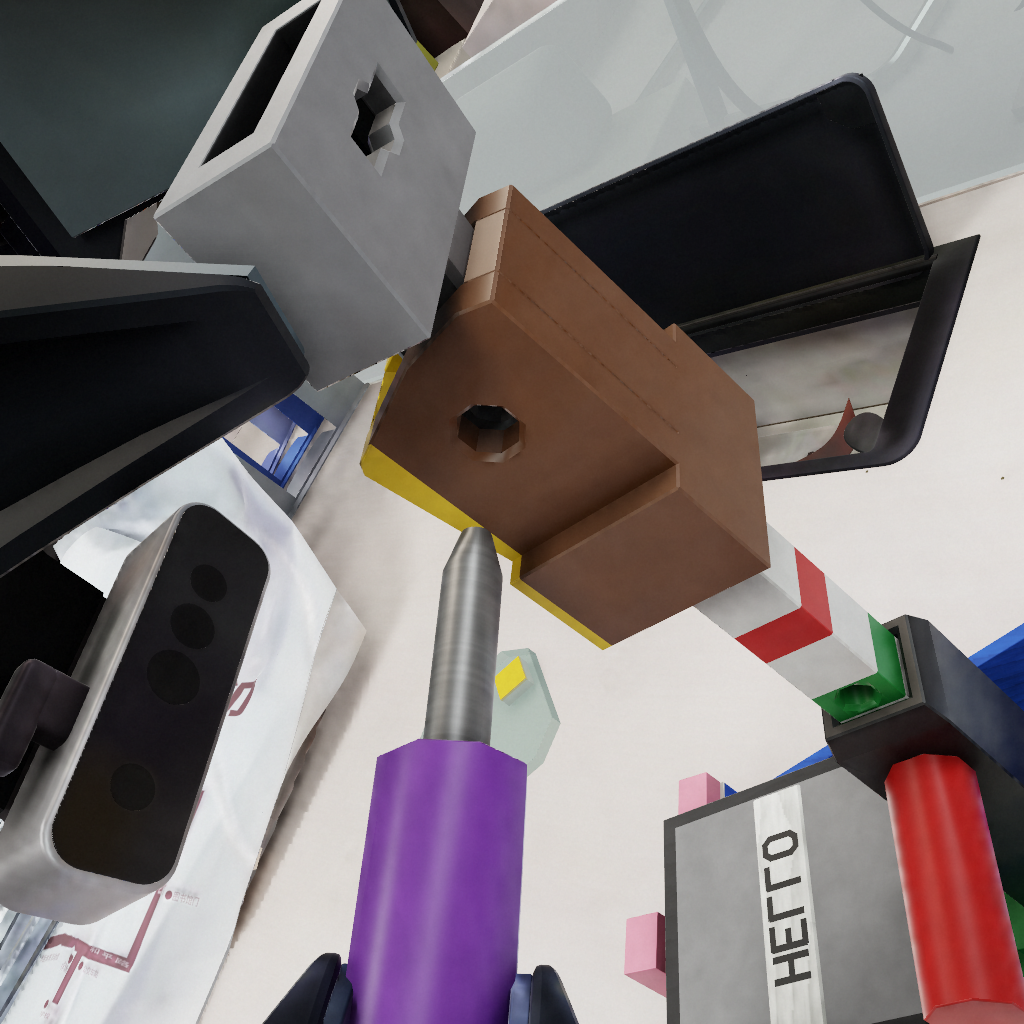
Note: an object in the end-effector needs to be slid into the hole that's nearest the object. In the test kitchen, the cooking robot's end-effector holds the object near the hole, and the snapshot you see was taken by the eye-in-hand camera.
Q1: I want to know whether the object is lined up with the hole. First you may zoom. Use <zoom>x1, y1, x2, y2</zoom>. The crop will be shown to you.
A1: <zoom>330, 330, 740, 740</zoom>
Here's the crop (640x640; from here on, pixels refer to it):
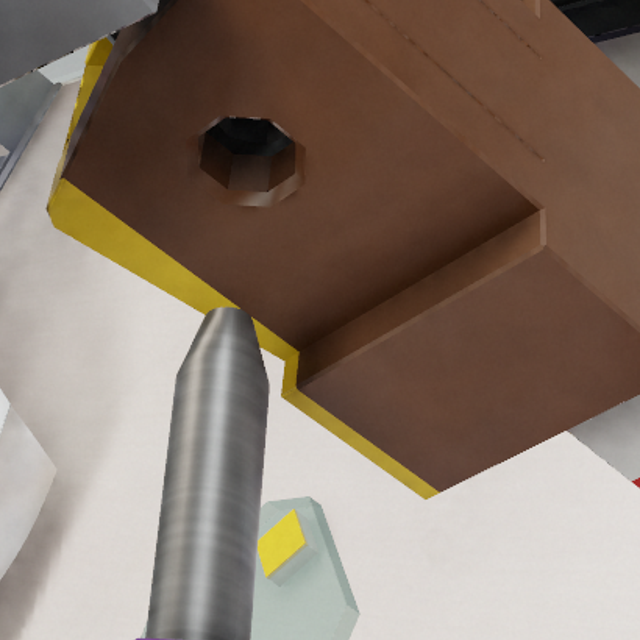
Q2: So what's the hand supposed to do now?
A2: Tilt the object's tail end 2 deg left and 6 deg towards the camera, pivoting on its leading end. Shift the object 9 mm towards the camera. Then guide it straight in.
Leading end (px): (228,318)
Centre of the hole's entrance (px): (245,161)
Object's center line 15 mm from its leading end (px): (212,489)
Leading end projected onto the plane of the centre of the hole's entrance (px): (239,243)
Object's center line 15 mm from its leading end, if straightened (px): (206,476)
